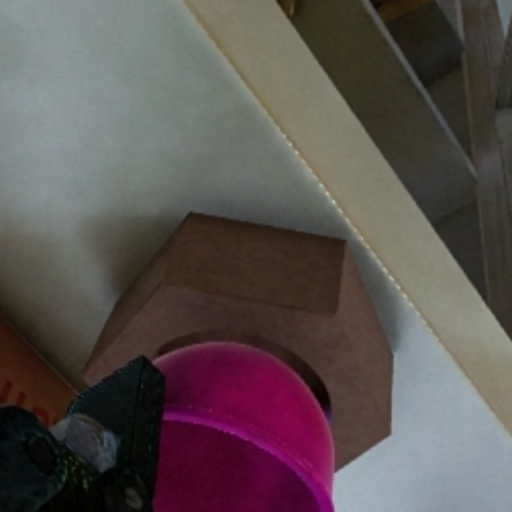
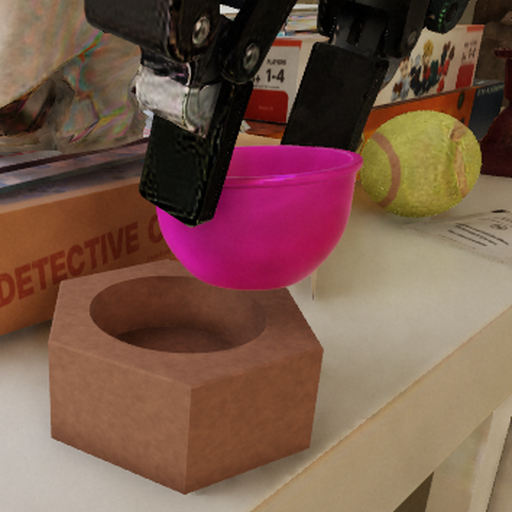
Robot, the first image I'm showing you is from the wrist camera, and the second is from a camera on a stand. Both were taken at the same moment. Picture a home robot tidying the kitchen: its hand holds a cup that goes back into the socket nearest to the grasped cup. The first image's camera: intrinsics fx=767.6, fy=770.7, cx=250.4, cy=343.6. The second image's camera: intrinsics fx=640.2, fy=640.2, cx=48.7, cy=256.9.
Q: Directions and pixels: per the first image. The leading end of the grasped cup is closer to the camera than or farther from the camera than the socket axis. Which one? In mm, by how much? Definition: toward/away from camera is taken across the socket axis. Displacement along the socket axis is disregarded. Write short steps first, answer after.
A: The first image: leading end at [240, 390], socket at [233, 406]
The second image: leading end at [249, 272], socket at [176, 309]
Let g be the gap along the axis, d the offset away from the first image's camera, and s the offset to the right in the first image
s ≈ 0.8 mm
In the first image it looks -4.2 mm out along the axis: 0.73 g + 0.69 d = -4.2
In the second image it looks 21.2 mm across the axis (right is positive): -1.0 d + 0.03 s = 21.2
Solving: g = 14.3 mm, d = -21.2 mm
=> 21.2 mm closer
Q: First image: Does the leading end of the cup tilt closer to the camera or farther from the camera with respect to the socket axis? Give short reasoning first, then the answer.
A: Leading end at [240, 390]
30 mm back along its center line: [207, 486]
If it were straight, that would be at [218, 483]
The difference has a component of 5.5 px farther from the camera
At about 2.76 px/mm, that's 5.5 / 2.76 = 2.0 mm
Its back end leans asin(2.0 / 30) = 4° that way, so its leading end points closer to the camera
=> Closer
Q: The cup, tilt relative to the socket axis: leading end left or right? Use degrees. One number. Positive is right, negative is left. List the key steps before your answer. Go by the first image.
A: Leading end at [240, 390]
30 mm back along its center line: [207, 486]
If it were straight, that would be at [218, 483]
The difference has a component of 9.6 px left
At about 4.45 px/mm, that's 9.6 / 4.45 = 2.2 mm
Its back end leans asin(2.2 / 30) = 4° that way, so its leading end points right
=> +4
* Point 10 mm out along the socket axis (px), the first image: [227, 431]
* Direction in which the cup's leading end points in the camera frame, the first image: [0.24, -0.68, 0.70]
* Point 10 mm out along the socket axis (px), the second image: [177, 281]
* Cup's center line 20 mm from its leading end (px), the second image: [249, 208]
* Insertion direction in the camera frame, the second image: [0.03, 0.93, 0.36]
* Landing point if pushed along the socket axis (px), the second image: [245, 314]
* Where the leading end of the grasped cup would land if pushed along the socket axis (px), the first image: [249, 353]
